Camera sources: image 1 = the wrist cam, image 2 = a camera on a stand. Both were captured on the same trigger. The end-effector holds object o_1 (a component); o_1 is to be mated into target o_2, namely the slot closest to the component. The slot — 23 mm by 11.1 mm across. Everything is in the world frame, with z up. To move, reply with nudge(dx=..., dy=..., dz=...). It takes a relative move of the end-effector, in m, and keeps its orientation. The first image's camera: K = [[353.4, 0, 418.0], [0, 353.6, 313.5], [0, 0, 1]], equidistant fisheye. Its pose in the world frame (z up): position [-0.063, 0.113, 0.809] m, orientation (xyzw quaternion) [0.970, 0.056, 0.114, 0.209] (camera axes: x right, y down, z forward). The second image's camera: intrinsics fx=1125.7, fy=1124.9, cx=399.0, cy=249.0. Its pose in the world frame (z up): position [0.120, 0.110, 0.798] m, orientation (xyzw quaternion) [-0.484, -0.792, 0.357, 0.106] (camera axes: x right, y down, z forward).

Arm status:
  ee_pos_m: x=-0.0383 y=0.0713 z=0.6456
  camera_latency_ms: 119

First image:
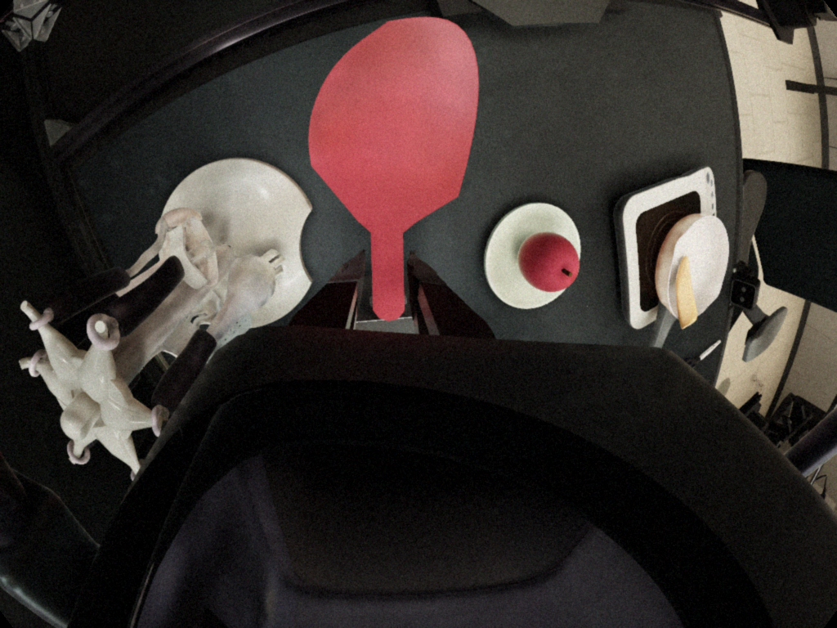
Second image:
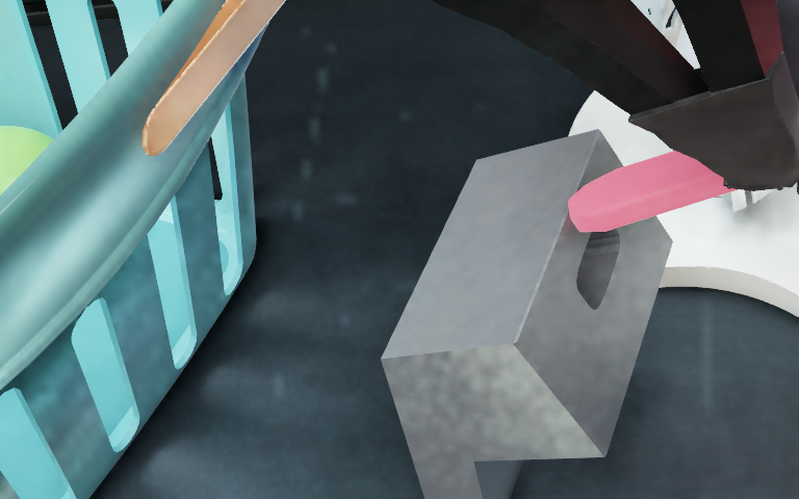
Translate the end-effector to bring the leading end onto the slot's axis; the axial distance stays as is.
nudge(dx=0.0011, dy=0.0065, dz=-0.0127)
